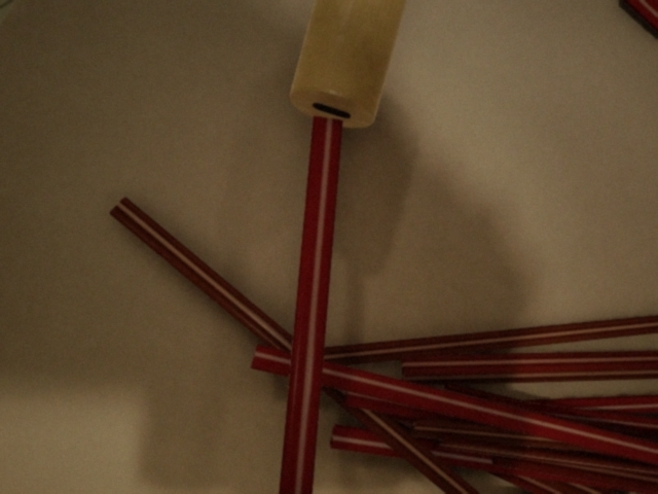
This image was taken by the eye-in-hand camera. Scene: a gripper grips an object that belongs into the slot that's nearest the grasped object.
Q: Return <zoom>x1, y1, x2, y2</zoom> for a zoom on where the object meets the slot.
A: <zoom>220, 30, 420, 230</zoom>
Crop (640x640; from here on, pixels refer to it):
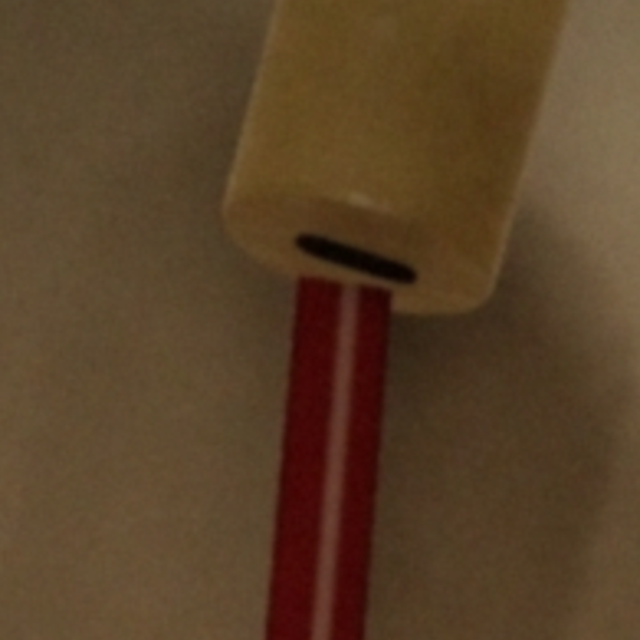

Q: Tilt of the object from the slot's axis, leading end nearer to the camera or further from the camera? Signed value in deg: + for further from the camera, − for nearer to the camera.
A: +8

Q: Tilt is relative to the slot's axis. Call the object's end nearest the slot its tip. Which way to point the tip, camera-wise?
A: Toward the camera.

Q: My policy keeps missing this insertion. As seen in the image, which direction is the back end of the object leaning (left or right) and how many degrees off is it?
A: Right, 10 degrees

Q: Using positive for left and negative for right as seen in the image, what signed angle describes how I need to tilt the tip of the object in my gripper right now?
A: -10°

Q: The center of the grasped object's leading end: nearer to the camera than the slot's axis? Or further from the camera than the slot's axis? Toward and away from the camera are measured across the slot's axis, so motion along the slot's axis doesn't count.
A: nearer

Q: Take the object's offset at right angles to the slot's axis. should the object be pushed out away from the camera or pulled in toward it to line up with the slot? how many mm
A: pushed out away from the camera, 3.7 mm
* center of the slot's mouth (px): (356, 259)
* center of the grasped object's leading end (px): (344, 287)
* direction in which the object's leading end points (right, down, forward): [0.08, -0.99, 0.10]
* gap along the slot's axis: 3.1 mm
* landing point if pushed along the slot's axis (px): (357, 239)
